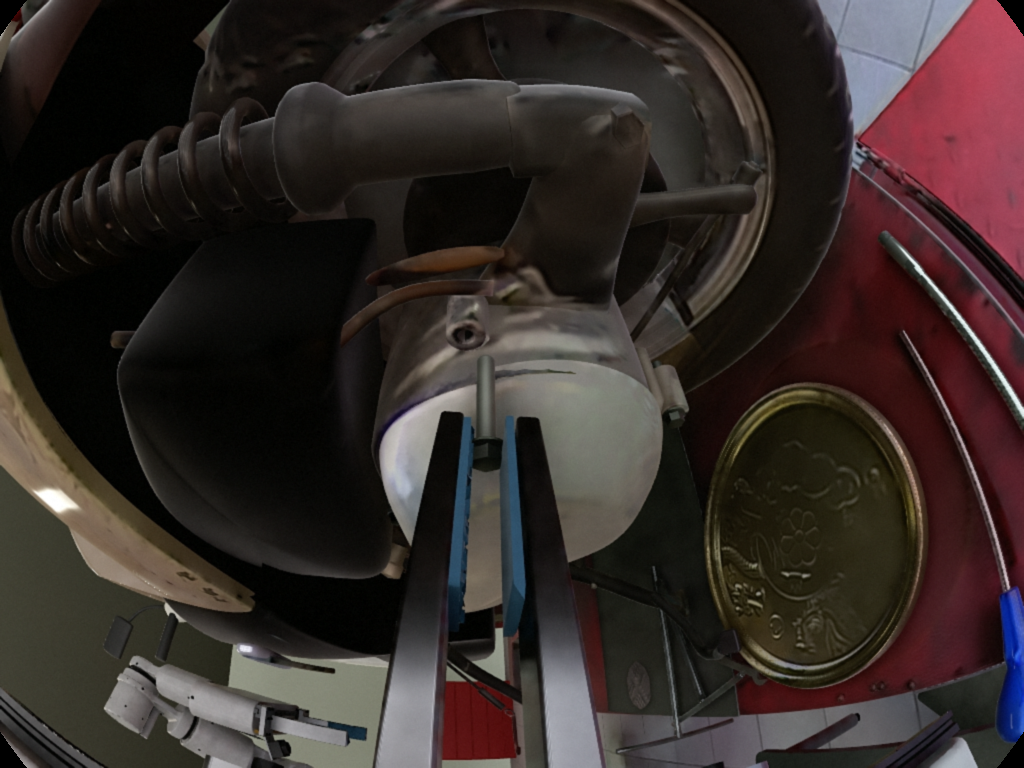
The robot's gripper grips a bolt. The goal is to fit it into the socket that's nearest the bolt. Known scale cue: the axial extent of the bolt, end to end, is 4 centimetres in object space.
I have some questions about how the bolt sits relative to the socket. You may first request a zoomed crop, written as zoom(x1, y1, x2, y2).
zoom(410, 280, 590, 460)
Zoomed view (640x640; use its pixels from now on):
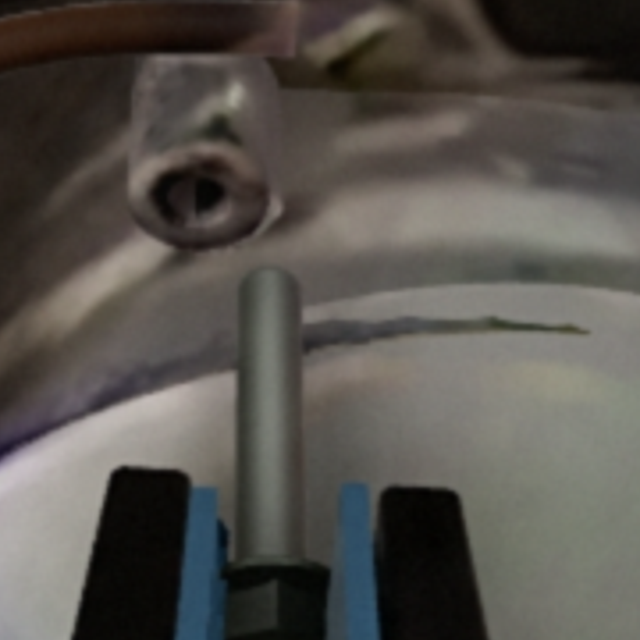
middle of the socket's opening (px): x=198, y=203
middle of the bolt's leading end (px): x=269, y=285
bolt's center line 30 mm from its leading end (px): x=271, y=553
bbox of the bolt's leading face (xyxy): [237, 263, 301, 306]
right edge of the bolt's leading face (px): x=301, y=285
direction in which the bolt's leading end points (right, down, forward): [-0.04, -0.77, 0.64]
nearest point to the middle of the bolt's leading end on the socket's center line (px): x=194, y=315
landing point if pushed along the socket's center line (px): x=268, y=172
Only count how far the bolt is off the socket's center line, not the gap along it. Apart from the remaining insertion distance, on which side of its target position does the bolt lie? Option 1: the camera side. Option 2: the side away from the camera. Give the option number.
1
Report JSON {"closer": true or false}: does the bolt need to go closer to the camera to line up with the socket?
{"closer": false}
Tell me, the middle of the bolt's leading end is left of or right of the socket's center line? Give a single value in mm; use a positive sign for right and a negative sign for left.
7.1
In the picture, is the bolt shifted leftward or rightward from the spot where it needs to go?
It's shifted rightward.
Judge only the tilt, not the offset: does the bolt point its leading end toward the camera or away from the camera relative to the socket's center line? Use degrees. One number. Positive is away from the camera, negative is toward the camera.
0
